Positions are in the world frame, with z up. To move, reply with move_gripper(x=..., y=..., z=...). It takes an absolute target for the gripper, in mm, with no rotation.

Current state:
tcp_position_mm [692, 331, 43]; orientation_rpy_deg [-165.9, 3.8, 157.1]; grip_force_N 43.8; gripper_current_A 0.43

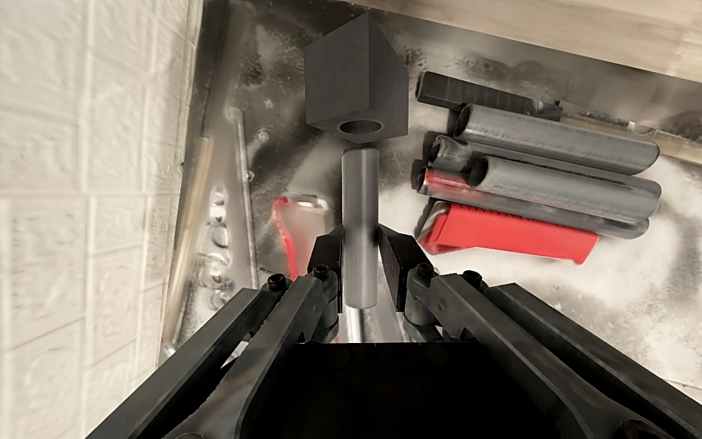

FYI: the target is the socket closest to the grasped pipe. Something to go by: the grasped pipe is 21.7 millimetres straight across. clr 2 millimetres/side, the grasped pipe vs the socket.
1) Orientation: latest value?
[-165.9, 3.8, 157.1]
